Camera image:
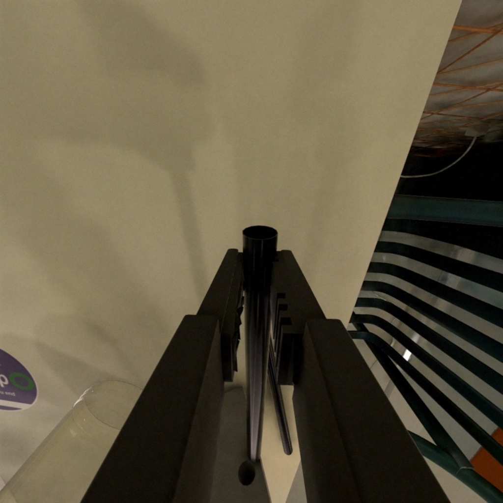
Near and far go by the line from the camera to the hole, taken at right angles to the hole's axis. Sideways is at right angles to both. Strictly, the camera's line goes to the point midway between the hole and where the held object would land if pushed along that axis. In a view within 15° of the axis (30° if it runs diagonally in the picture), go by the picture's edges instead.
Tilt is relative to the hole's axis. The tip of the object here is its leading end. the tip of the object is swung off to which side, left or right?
left
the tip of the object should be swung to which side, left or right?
right
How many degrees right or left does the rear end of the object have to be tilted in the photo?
6° left.
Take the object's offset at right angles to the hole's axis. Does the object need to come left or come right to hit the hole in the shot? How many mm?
Left, 10.0 mm
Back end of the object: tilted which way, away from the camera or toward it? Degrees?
Toward the camera, 14°
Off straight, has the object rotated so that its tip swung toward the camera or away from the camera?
Away from the camera
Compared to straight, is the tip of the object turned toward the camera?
No
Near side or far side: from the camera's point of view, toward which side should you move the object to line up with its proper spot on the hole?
Near side
